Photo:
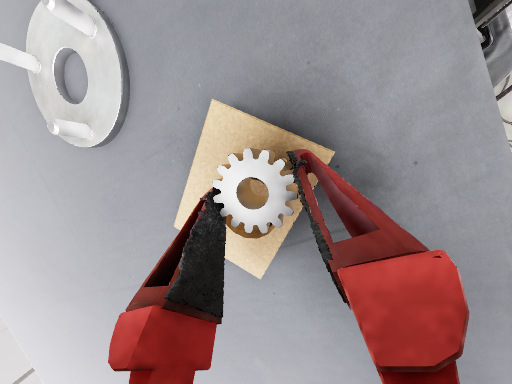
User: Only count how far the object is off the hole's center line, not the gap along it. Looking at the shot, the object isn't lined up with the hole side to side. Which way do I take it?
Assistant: Left

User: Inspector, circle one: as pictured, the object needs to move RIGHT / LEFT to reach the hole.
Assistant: Left

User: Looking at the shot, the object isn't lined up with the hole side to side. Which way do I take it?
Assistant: Left

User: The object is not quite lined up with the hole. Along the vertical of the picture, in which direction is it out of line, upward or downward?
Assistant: Upward
